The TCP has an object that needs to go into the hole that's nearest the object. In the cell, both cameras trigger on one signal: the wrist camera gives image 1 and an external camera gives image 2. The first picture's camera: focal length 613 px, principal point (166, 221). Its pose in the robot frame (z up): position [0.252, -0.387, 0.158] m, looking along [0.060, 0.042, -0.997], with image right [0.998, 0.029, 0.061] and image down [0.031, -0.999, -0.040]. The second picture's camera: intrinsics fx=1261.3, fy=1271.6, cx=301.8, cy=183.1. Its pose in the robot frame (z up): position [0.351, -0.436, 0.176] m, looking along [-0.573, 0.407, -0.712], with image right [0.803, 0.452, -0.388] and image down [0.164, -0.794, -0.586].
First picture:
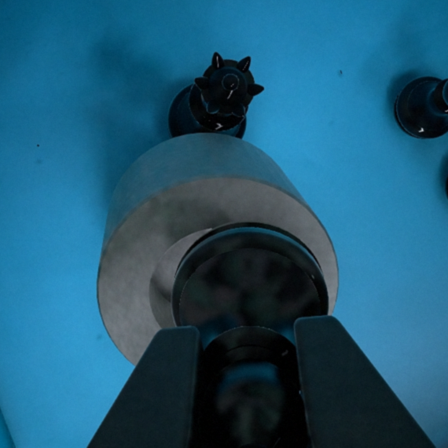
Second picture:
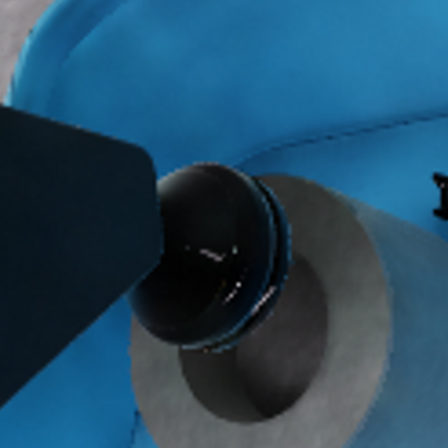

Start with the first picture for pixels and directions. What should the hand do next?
Swing the object's rear end 7 degrees right and 3 degrees to the far side, pivoting on its leading end. Move the object 4.2 mm left and 5.4 mm to the far side. Then slide it straight in.
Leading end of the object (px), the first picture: (248, 286)
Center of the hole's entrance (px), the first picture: (218, 292)
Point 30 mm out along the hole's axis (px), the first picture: (250, 422)
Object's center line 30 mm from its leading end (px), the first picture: (253, 438)
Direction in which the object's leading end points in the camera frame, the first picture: [0.11, -0.34, 0.93]
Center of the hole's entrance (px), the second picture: (250, 330)
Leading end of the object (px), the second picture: (225, 263)
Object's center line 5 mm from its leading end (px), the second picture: (192, 253)
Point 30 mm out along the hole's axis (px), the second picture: (70, 287)
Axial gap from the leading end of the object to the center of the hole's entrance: 10.6 mm
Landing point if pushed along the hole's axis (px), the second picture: (280, 279)
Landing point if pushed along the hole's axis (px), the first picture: (236, 254)
